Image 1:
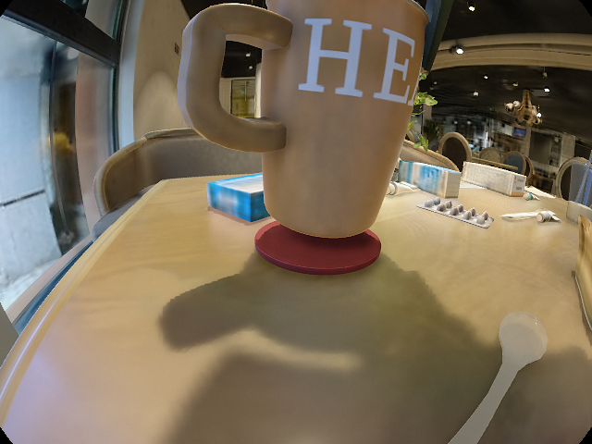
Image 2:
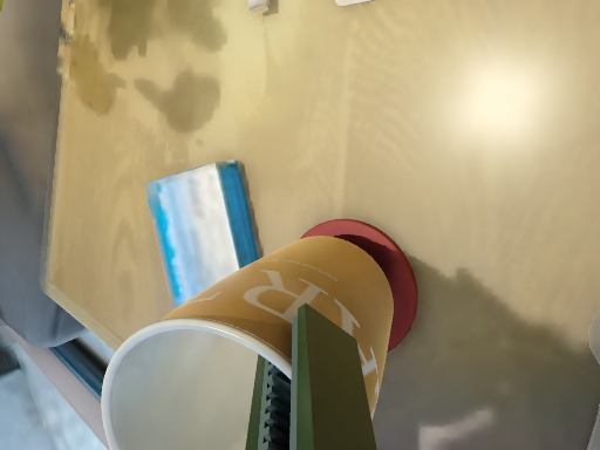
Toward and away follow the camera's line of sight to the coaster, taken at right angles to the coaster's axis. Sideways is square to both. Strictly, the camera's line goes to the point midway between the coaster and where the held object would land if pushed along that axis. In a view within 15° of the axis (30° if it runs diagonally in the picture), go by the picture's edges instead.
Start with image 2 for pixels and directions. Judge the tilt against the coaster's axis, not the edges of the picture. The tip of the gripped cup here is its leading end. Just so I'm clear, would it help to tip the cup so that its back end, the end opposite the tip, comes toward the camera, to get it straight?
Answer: No
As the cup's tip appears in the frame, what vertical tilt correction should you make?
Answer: Tip tilted down
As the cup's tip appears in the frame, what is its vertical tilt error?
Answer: Tip tilted up
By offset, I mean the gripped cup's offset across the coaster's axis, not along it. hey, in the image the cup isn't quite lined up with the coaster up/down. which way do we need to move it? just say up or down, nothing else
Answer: down
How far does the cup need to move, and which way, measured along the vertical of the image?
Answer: 2 mm toward the bottom
